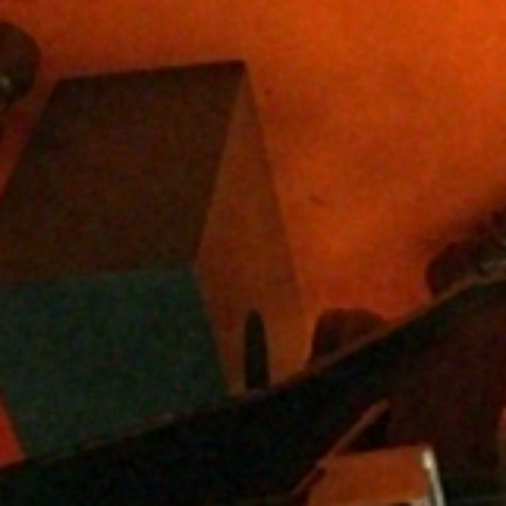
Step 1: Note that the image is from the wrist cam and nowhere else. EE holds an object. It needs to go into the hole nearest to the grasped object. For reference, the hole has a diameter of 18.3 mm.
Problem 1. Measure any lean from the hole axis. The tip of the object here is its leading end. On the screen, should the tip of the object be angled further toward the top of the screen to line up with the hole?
No

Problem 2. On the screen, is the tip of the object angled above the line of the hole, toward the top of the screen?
Yes

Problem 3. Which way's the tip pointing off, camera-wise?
Away from the camera.

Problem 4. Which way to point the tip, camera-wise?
Toward the camera.

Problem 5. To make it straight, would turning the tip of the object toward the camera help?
Yes
